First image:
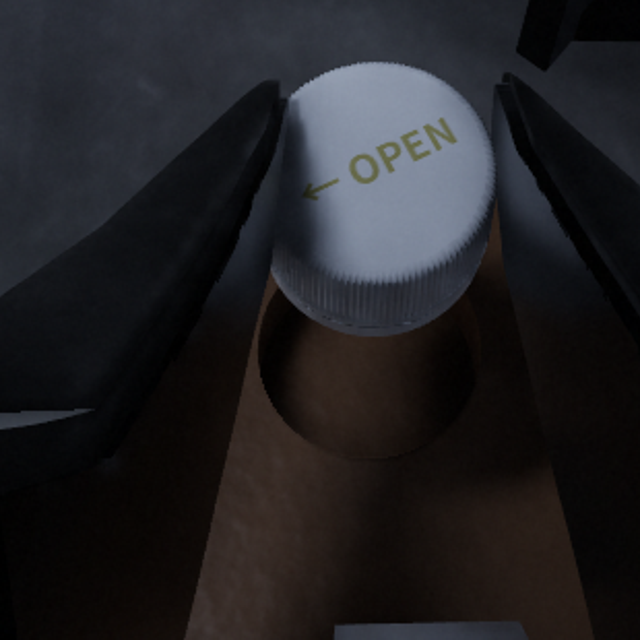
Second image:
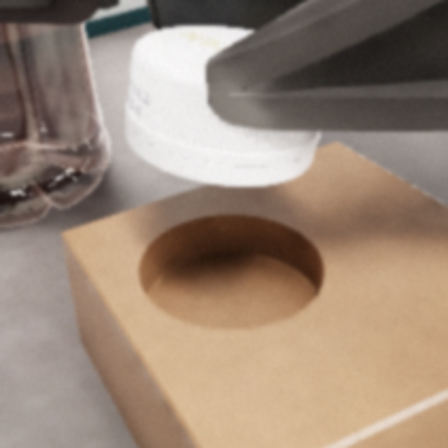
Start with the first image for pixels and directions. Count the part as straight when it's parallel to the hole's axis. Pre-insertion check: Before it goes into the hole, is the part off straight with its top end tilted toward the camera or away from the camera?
Its top end is tilted 11° toward the camera.
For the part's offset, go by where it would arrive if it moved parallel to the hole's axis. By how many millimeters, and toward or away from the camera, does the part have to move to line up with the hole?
1.0 mm toward the camera.
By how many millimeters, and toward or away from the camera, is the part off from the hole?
1.0 mm away from the camera.
